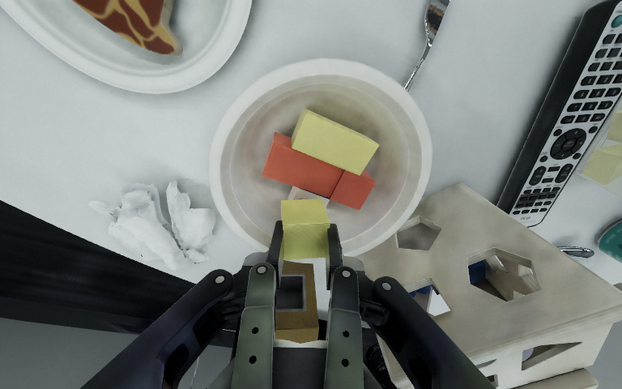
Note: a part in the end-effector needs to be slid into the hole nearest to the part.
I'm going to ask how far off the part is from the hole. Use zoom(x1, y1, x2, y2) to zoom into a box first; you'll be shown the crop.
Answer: zoom(210, 180, 360, 330)
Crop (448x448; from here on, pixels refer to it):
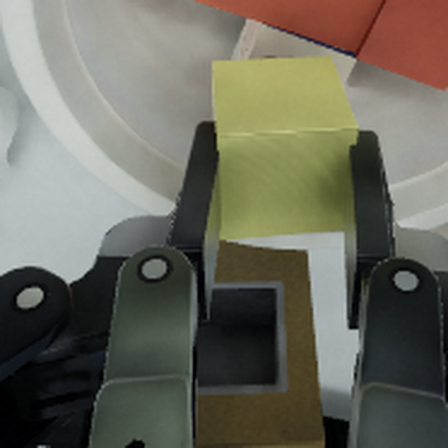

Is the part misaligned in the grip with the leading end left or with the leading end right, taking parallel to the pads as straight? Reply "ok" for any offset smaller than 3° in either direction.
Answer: ok

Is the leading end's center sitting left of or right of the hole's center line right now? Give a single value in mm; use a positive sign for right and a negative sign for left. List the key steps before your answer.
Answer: Leading end at [276, 191], hole at [223, 333]
Gap along the axis ≈ 56.6 mm
Pushed straight in, it lands at [270, 335]
Its miss has a component of 47.3 px right
Scale that way ≈ 3.41 px/mm
Offset = 47.3 / 3.41 = 13.9 mm
=> +13.9

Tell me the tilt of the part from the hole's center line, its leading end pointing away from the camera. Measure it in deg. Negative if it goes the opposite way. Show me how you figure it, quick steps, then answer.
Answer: If it were straight, the part would be seen about 47° from end-on
It's seen about 47° from end-on
Its tail end leans 47 - 47 = 0°
=> 0

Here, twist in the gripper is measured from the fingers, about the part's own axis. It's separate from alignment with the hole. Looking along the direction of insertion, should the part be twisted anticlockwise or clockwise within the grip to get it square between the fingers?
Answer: clockwise

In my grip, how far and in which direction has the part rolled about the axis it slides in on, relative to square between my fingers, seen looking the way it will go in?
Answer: 10° counterclockwise

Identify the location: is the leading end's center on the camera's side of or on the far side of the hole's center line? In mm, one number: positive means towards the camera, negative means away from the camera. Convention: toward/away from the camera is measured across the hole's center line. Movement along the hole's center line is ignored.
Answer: +0.9

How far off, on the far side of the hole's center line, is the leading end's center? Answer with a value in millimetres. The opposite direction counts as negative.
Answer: -0.9

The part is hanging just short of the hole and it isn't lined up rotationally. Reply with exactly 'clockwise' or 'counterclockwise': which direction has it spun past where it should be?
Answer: counterclockwise

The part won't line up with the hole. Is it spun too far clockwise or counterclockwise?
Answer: It's spun 5° too far counterclockwise.

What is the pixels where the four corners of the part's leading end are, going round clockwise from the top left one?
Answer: [213, 156], [324, 149], [347, 231], [219, 242]

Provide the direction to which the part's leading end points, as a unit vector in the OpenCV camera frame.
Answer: [-0.05, 0.87, 0.50]

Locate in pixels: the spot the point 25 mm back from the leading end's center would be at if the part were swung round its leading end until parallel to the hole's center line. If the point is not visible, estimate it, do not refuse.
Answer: [279, 110]

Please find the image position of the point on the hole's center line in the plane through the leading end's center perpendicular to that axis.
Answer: [220, 189]
